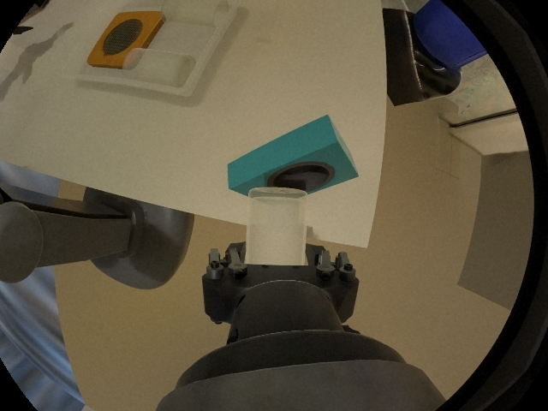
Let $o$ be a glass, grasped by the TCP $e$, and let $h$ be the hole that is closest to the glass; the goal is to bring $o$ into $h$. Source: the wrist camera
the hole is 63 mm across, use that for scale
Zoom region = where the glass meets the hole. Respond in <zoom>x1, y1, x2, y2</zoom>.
<zoom>180, 140, 340, 300</zoom>
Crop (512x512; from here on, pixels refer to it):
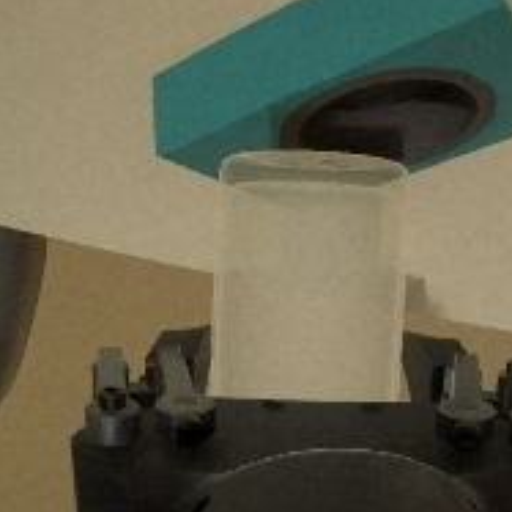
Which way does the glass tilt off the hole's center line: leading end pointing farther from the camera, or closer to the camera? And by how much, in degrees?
16.7° closer
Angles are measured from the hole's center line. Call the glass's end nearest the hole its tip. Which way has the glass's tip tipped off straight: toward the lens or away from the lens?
Toward the lens, by 16.7°.
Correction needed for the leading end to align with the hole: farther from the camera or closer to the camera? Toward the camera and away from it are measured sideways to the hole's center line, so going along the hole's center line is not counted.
Farther
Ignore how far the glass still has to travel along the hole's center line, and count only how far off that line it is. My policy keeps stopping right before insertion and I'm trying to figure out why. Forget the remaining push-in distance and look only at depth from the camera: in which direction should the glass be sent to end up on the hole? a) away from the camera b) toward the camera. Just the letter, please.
a
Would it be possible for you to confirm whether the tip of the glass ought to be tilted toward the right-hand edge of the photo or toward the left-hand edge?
It ought to be tilted toward the left-hand edge.
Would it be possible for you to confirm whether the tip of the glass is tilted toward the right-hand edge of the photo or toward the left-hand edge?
It is tilted toward the right-hand edge.
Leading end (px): x=315, y=161
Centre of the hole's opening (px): x=388, y=127
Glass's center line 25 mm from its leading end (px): x=311, y=237
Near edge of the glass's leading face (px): x=300, y=149
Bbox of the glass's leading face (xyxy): [224, 148, 405, 170]
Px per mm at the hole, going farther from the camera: 1.3
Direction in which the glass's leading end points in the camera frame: [0.05, -1.00, 0.04]
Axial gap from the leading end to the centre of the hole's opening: 10.4 mm
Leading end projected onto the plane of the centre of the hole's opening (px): x=310, y=133
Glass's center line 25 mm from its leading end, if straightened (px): x=326, y=232
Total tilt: 20.9°
